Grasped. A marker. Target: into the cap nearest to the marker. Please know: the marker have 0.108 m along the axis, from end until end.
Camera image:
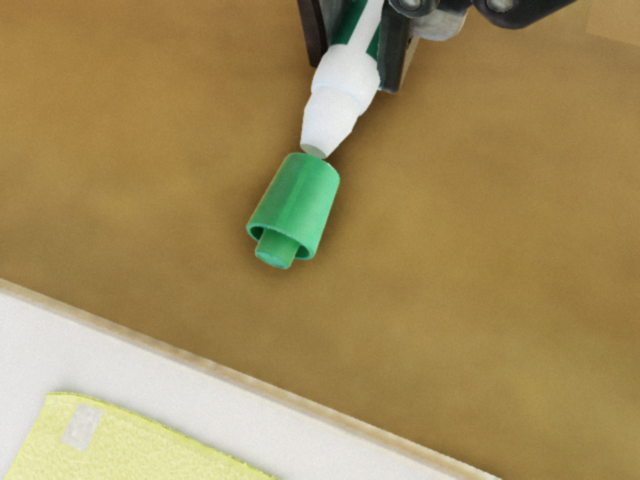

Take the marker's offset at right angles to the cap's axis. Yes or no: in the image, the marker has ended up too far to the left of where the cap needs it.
Yes
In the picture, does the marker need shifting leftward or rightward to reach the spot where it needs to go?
It needs shifting rightward.
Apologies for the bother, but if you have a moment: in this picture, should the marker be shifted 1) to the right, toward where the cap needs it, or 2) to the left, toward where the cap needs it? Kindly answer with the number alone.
1
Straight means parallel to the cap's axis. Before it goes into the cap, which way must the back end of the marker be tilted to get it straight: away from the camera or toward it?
The back end must be tilted 8° away from the camera.
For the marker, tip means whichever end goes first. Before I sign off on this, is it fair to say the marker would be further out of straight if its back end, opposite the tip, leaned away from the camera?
No
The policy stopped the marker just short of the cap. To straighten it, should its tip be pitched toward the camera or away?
Its tip should be pitched toward the camera.
